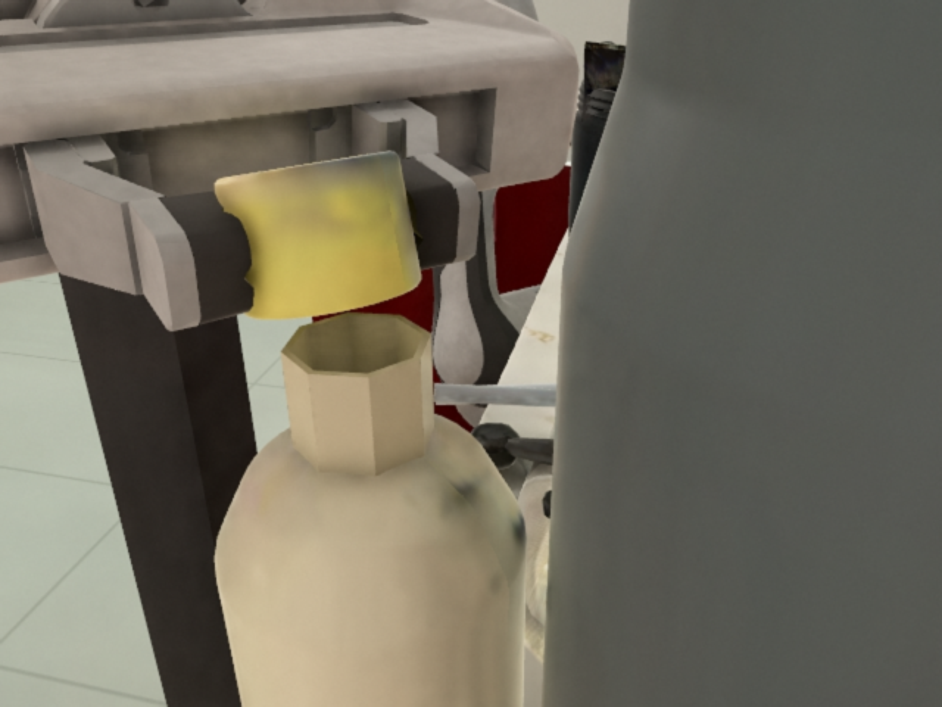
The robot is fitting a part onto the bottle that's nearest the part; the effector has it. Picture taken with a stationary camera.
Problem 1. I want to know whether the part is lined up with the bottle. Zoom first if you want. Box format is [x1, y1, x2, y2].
[130, 50, 490, 410]
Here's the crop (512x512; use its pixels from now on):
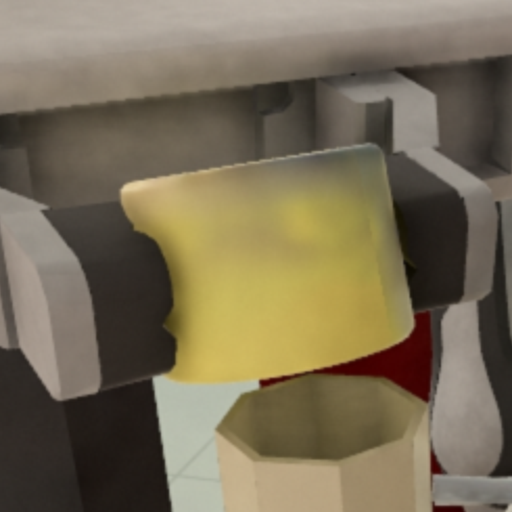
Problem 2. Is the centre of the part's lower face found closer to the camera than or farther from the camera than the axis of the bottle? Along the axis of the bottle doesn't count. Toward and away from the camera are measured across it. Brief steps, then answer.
Leading end at x=290, y=353, bottle at x=324, y=416
Gap along the axis ≈ 7.5 mm
Pushed straight on, it lands at x=295, y=404
Its miss has a component of 13.7 px farther from the camera
Scale that way ≈ 3.26 px/mm
Offset = 13.7 / 3.26 = 4.2 mm
=> farther
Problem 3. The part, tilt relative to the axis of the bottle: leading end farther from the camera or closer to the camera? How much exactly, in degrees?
14° closer
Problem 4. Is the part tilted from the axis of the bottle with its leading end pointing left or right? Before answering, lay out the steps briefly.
Leading end at x=290, y=353
20 mm back along its center line: x=260, y=201
If it were straight, that would be at x=277, y=206
The difference has a component of 17.7 px left
At about 8.0 px/mm, that's 17.7 / 8.0 = 2.2 mm
Its top leans asin(2.2 / 20) = 6° that way, so its leading end points right
=> right
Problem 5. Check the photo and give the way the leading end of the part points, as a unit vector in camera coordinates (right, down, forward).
[0.15, 0.96, 0.25]
